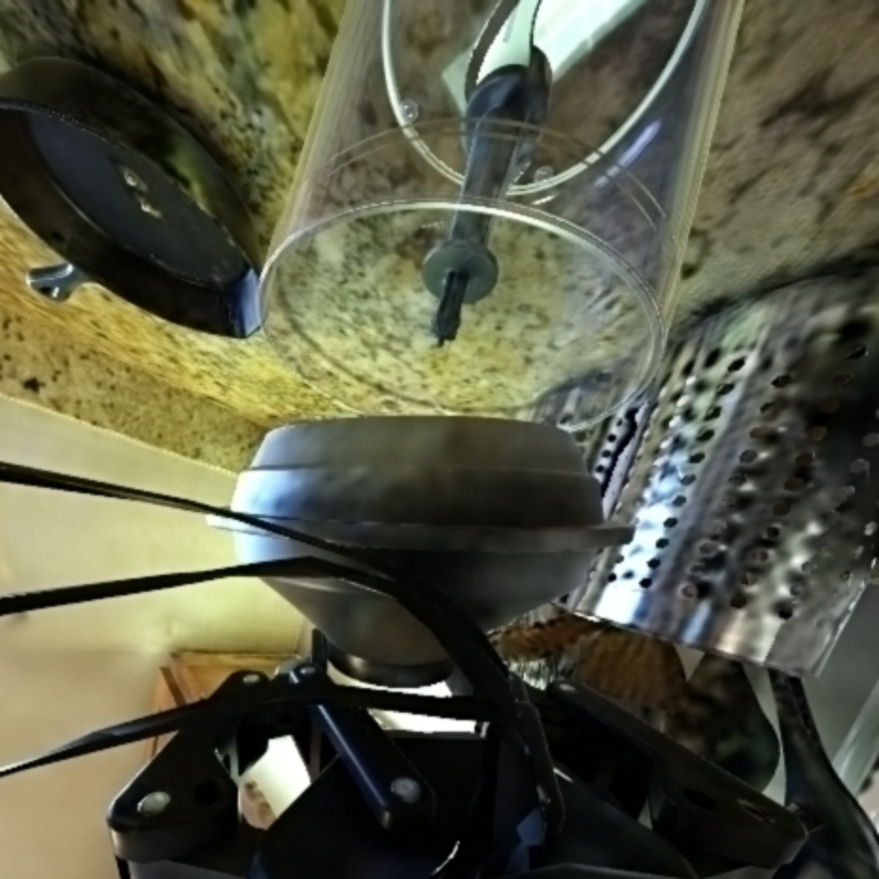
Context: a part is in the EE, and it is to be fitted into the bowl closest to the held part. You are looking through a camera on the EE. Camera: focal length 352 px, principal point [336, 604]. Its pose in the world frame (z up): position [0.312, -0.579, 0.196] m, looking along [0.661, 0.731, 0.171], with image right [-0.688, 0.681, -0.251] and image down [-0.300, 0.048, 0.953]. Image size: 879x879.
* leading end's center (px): [409, 443]
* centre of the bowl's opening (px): [434, 372]
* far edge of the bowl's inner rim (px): [417, 431]
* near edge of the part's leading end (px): [423, 412]
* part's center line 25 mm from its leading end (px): [403, 514]
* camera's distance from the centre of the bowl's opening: 16.6 cm
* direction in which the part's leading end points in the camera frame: [0.03, -0.95, -0.31]
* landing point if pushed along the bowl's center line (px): [433, 354]
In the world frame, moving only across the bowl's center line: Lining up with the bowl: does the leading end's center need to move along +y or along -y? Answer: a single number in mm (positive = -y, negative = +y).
-10.9
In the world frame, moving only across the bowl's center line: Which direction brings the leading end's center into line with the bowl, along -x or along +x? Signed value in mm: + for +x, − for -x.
5.8
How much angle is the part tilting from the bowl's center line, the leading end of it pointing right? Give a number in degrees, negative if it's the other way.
-12
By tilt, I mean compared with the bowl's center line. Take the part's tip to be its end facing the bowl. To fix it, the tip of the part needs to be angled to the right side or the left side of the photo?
It needs to be angled to the right side.
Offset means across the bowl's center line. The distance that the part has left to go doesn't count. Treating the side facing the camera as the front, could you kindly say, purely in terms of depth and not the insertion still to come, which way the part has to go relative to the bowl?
Toward the back
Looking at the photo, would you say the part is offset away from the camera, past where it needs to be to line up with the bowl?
No
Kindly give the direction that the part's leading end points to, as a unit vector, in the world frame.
[0.06, -0.25, -0.97]
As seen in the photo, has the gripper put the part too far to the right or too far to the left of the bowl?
It has put it too far to the left.
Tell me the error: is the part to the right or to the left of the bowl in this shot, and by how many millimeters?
To the left, 1.9 millimeters
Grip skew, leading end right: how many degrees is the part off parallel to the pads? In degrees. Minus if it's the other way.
-1
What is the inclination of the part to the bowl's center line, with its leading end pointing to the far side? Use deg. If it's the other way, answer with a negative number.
-9
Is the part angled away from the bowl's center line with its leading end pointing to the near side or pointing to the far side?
near side
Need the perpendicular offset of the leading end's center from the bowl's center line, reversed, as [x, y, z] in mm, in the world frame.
[5.8, 10.9, 0.0]
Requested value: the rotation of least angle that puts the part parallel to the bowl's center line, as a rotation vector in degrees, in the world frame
[14, 4, 0]
